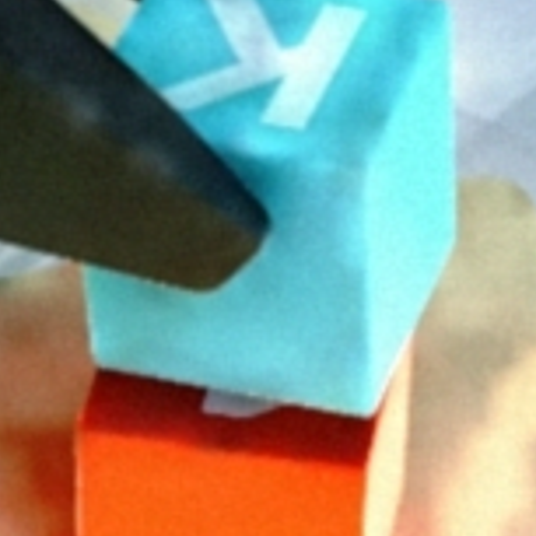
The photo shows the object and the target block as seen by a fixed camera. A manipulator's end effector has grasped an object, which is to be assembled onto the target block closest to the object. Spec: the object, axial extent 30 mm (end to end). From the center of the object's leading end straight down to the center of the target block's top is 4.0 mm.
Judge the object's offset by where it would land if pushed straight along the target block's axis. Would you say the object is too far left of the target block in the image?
No
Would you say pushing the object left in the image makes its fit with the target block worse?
No
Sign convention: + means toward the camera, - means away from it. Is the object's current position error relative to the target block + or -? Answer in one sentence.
The error is -.
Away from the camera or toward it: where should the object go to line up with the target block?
Toward it
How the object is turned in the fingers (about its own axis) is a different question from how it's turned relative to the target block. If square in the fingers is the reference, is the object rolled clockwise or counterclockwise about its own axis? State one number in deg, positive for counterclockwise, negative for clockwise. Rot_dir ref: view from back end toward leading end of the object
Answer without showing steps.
2.0
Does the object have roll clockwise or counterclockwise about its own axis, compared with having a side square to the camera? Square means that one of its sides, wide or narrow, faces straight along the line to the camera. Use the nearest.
clockwise
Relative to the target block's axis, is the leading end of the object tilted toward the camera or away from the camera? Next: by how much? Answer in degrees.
toward, 0.9°
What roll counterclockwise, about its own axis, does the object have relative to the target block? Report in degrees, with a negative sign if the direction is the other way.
-8.0
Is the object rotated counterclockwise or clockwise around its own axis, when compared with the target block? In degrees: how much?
clockwise, 8.0°
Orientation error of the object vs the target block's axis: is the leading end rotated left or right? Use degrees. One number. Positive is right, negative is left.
4.2
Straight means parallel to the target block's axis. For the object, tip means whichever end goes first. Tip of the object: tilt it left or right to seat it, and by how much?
Left by 4.2°
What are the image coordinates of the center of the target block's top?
[249, 351]
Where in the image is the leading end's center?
[278, 302]
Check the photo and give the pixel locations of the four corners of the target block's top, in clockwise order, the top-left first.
[137, 237], [416, 278], [368, 472], [71, 428]
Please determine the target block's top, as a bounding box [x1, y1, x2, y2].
[71, 237, 416, 472]
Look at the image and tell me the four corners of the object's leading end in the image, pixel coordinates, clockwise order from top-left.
[190, 192], [457, 240], [372, 421], [91, 367]
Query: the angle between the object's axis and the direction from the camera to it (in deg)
50.0°
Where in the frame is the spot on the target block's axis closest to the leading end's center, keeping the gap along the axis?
[249, 321]
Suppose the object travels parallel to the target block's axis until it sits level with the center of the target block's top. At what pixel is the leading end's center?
[277, 332]
